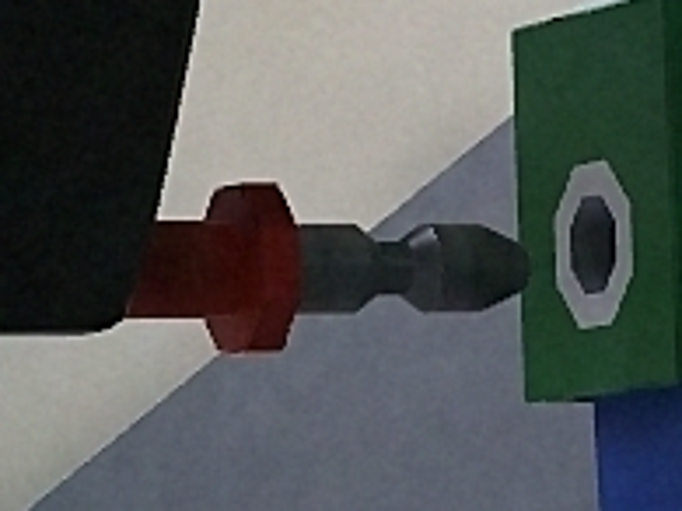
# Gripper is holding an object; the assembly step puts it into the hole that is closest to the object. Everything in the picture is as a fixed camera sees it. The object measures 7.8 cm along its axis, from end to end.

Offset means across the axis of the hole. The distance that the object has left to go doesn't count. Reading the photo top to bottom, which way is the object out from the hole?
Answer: Toward the bottom
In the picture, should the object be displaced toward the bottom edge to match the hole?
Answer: No
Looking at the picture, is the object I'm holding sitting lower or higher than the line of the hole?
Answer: lower
